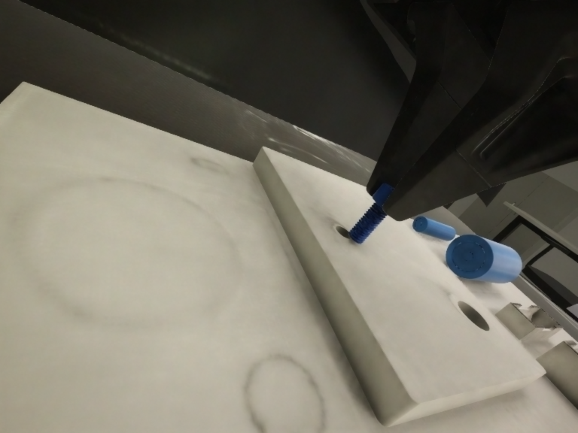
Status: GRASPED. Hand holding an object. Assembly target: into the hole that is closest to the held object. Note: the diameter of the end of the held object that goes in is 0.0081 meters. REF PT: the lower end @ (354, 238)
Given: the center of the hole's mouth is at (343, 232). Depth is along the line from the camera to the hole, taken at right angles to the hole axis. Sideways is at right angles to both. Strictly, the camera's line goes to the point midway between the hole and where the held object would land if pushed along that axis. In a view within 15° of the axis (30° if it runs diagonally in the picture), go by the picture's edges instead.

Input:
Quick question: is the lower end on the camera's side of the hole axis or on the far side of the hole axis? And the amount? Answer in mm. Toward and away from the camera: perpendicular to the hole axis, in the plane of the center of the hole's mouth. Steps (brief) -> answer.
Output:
Lower end at (354, 238), hole at (343, 232)
Gap along the axis ≈ 1.5 mm
Pushed straight in, it lands at (352, 240)
Its miss has a component of 1.3 px towards the camera
Scale that way ≈ 0.79 px/mm
Offset = 1.3 / 0.79 = 1.6 mm
=> 1.6 mm to the camera's side
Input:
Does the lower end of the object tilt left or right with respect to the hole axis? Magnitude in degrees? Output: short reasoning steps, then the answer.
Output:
Lower end at (354, 238)
10 mm back along its center line: (368, 222)
If it were straight, that would be at (367, 222)
The difference has a component of 0.9 px right
At about 2.26 px/mm, that's 0.9 / 2.26 = 0.4 mm
Its back end leans asin(0.4 / 10) = 2° that way, so its lower end points left
=> 2° left
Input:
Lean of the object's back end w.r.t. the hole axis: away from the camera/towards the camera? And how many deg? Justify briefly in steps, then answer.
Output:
If it were straight, the object would be seen about 69° from end-on
It's seen about 72° from end-on
Its back end leans 72 - 69 = 3° away from the camera, so its lower end points towards the camera
=> 3° away
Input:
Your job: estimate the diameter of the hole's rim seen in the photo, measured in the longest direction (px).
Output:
19
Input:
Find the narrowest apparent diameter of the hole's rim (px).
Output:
7
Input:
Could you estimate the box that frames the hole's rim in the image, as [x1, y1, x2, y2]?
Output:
[335, 225, 351, 238]
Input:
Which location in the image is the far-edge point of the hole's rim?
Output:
(346, 229)
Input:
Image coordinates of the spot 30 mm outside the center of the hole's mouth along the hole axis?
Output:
(383, 181)
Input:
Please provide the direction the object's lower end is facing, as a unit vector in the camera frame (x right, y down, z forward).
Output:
[-0.54, 0.75, 0.39]
